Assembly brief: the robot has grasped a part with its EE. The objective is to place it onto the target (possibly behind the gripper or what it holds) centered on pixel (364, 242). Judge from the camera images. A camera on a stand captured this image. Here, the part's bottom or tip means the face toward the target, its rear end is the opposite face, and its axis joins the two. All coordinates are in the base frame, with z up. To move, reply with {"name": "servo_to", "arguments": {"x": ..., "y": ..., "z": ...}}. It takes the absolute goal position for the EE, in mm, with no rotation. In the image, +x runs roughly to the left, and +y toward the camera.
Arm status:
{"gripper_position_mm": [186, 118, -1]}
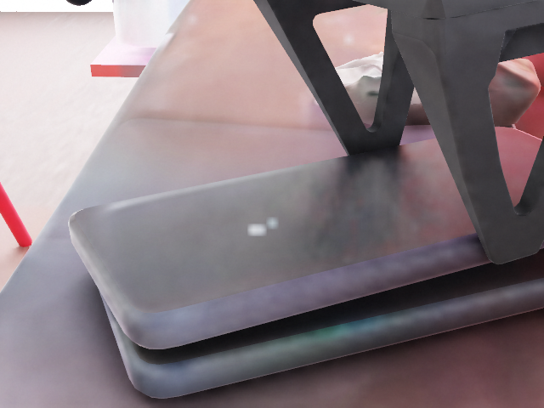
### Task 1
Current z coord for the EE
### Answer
-1

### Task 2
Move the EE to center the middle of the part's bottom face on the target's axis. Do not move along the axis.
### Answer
{"name": "servo_to", "arguments": {"x": 182, "y": 112, "z": -1}}
